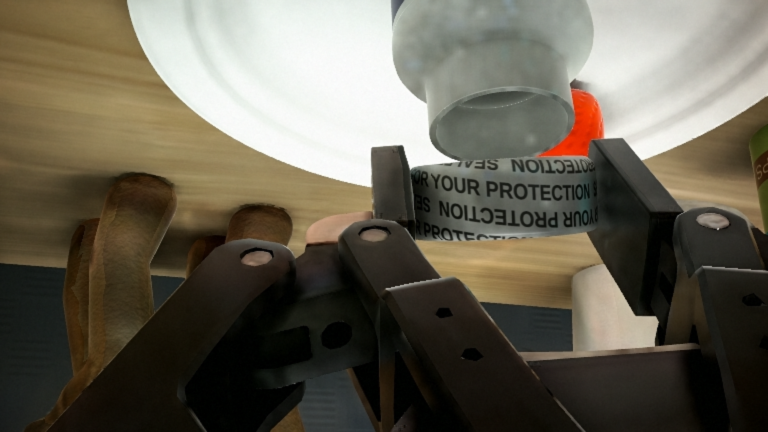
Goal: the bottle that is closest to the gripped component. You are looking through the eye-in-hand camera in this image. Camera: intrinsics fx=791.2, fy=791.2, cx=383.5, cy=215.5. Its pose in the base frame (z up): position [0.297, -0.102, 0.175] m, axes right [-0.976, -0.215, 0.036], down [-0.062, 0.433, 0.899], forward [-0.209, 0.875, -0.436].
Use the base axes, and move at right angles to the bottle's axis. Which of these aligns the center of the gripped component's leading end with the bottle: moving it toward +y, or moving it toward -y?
+y
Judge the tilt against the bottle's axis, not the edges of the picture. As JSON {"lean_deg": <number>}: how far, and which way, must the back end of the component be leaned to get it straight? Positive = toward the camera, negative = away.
{"lean_deg": 27}
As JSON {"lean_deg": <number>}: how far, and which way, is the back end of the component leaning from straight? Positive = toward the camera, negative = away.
{"lean_deg": -27}
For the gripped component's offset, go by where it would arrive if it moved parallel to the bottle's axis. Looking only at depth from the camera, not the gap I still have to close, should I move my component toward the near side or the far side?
Toward the far side.
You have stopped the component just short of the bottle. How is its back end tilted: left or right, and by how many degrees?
Left, 3°
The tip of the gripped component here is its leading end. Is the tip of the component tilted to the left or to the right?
The tip is tilted to the right.
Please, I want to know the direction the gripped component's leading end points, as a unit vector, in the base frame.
[0.13, -0.44, -0.89]
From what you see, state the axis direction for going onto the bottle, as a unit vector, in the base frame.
[0.00, 0.00, -1.00]
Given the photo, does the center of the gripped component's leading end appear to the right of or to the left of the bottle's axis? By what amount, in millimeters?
left, 1.5 mm
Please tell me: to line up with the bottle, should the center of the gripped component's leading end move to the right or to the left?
right
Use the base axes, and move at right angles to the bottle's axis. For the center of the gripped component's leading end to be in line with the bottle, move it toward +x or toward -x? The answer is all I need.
-x
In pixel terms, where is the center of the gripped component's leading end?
(498, 162)
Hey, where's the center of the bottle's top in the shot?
(501, 129)
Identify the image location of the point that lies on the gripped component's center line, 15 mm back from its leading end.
(502, 232)
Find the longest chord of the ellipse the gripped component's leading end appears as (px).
187 px
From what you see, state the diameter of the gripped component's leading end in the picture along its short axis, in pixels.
6 px
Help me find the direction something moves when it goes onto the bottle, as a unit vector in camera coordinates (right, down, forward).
[-0.04, -0.90, 0.44]
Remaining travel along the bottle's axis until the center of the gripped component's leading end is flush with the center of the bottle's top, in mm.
10.1 mm
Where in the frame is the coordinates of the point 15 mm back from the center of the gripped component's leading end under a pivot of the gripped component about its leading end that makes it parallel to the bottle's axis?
(505, 226)
